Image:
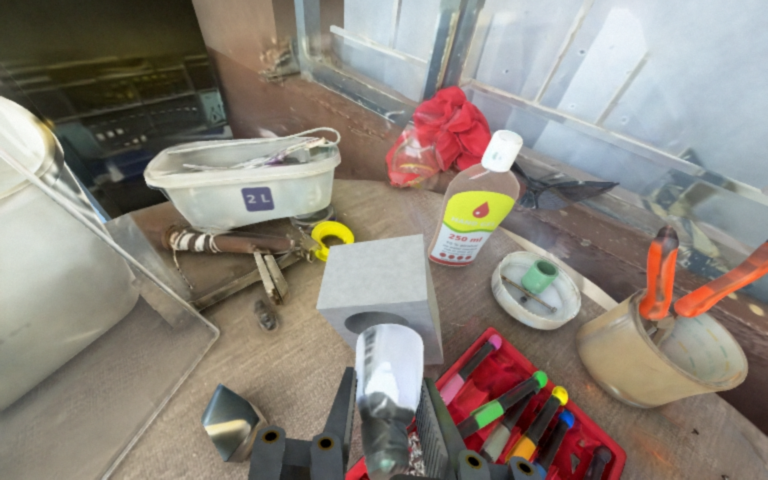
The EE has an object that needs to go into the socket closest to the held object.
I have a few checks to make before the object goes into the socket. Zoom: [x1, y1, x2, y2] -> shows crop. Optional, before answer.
[240, 200, 520, 480]
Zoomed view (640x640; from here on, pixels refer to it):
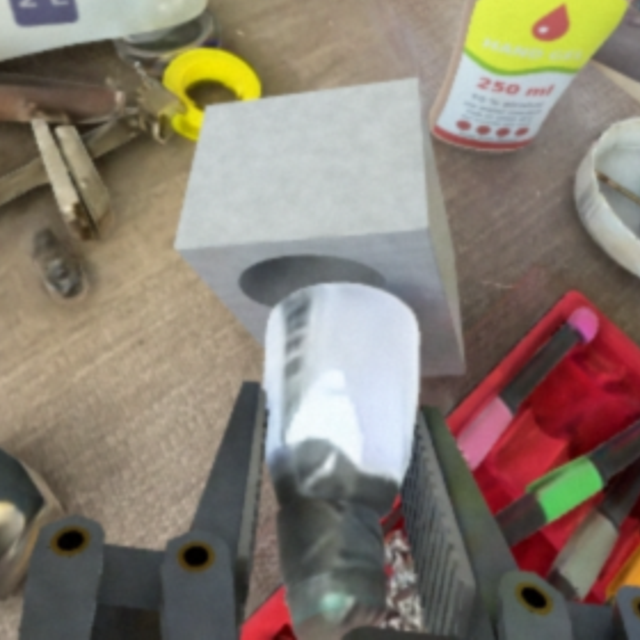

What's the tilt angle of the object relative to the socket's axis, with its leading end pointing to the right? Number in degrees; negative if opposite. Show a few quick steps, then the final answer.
Leading end at [342, 317]
50 mm back along its center line: [336, 514]
If it were straight, that would be at [336, 522]
The difference has a component of 1.5 px to the left
At about 4.23 px/mm, that's 1.5 / 4.23 = 0.4 mm
Its tail end leans asin(0.4 / 50) = 0° that way
Final answer: 0

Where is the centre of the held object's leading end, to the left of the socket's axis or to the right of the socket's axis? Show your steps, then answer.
Leading end at [342, 317], socket at [312, 286]
Gap along the axis ≈ 7.7 mm
Pushed straight in, it lands at [343, 291]
Its miss has a component of 30.9 px to the right
Scale that way ≈ 3.33 px/mm
Offset = 30.9 / 3.33 = 9.3 mm
Final answer: Right

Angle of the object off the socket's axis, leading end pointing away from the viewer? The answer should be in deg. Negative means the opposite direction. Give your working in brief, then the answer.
If it were straight, the object would be seen about 68° from end-on
It's seen about 60° from end-on
Its tail end leans 68 - 60 = 8° toward the viewer, so its leading end points away from the viewer
Final answer: 8
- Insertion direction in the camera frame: [0.04, -0.75, 0.66]
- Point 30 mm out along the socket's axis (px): [305, 393]
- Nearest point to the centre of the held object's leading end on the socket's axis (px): [311, 312]
